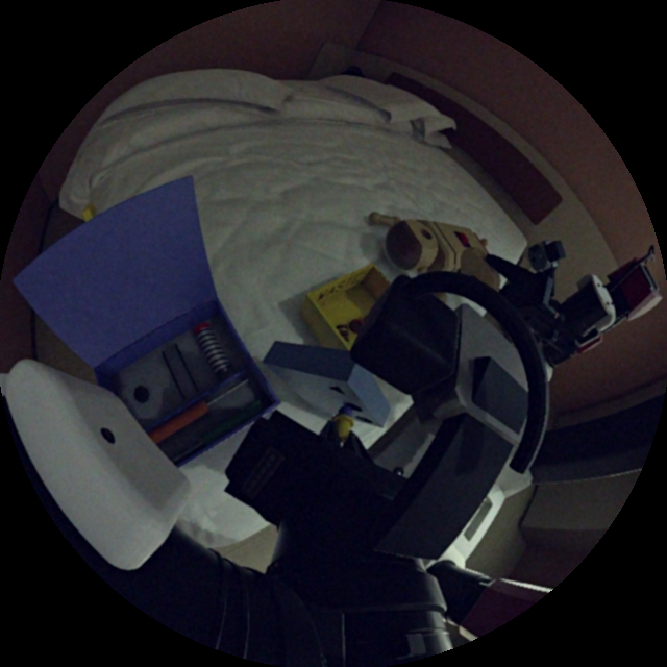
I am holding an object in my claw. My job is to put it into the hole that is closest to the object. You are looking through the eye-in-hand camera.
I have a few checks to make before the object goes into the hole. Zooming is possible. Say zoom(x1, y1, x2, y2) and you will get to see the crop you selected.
zoom(280, 350, 390, 460)
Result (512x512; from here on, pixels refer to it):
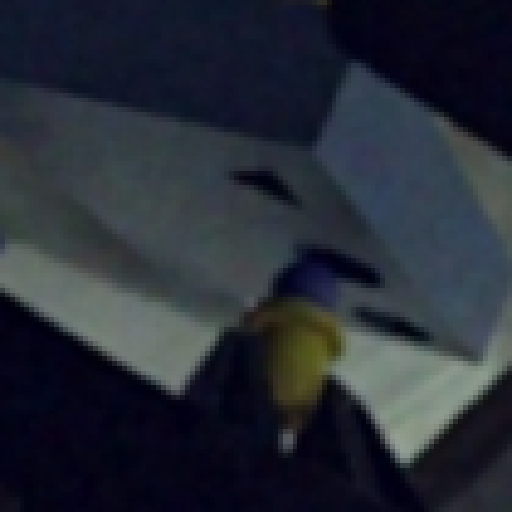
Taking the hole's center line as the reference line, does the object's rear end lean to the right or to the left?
right
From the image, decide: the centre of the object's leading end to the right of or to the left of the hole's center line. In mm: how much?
left, 4.4 mm
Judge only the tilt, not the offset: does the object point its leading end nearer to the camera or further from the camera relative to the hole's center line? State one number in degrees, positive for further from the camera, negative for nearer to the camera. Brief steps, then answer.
If it were straight, the object would be seen about 77° from end-on
It's seen about 52° from end-on
Its rear end leans 77 - 52 = 25° nearer to the camera, so its leading end points further from the camera
Answer: 25
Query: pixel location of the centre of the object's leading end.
(308, 277)
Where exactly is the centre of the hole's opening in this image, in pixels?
(338, 266)
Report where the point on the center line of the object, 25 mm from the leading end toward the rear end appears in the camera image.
(280, 381)
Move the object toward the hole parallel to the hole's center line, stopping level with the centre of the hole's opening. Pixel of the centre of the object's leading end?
(321, 249)
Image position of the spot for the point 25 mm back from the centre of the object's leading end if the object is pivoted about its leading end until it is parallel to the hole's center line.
(257, 394)
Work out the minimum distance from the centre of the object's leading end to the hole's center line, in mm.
8.6 mm
